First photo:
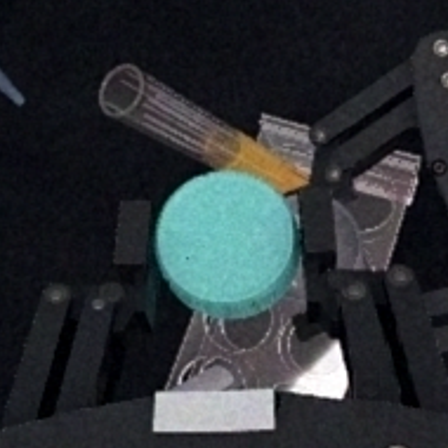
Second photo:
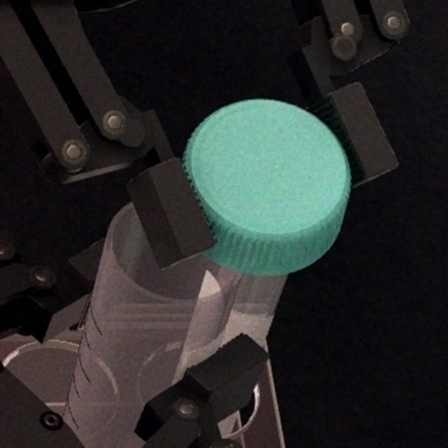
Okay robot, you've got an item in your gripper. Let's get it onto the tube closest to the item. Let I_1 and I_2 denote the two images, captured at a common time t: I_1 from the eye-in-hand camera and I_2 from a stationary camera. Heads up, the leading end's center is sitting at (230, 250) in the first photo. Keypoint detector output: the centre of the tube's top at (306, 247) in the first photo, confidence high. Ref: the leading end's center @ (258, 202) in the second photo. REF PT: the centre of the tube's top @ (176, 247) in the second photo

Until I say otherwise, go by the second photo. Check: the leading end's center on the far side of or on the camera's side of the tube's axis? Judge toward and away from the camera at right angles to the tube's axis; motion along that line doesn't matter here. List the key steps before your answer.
Leading end at (258, 202), tube at (176, 247)
Gap along the axis ≈ 6.0 mm
Pushed straight on, it lands at (253, 220)
Its miss has a component of 46.6 px away from the camera
Scale that way ≈ 3.83 px/mm
Offset = 46.6 / 3.83 = 12.2 mm
Answer: Far side
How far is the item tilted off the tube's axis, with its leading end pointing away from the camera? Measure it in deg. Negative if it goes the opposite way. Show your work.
If it were straight, the item would be seen about 41° from end-on
It's seen about 32° from end-on
Its tail end leans 41 - 32 = 9° towards the camera, so its leading end points away from the camera
Answer: +9
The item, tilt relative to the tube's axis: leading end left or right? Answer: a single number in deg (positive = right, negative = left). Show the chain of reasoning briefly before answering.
Leading end at (258, 202)
10 mm back along its center line: (266, 176)
If it were straight, that would be at (268, 170)
The difference has a component of 0.6 px left
At about 5.08 px/mm, that's 0.6 / 5.08 = 0.1 mm
Its tail end leans asin(0.1 / 10) = 1° that way, so its leading end points right
Answer: +1
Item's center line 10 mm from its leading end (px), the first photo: (226, 240)
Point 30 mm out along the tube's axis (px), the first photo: (292, 228)
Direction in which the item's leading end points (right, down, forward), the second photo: [-0.20, 0.52, 0.83]
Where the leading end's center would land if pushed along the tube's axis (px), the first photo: (235, 253)
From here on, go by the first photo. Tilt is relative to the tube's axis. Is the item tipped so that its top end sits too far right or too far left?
right
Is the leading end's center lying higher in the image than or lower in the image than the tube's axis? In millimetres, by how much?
Lower, 0.9 mm
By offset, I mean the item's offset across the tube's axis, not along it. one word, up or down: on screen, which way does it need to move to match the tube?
up
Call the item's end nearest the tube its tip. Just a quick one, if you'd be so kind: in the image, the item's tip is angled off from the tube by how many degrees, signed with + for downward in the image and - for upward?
+6°
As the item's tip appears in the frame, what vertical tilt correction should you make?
Tip tilted up
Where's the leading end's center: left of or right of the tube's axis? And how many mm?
Left, 17.9 mm
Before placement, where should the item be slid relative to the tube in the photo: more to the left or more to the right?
It should be slid more to the right.
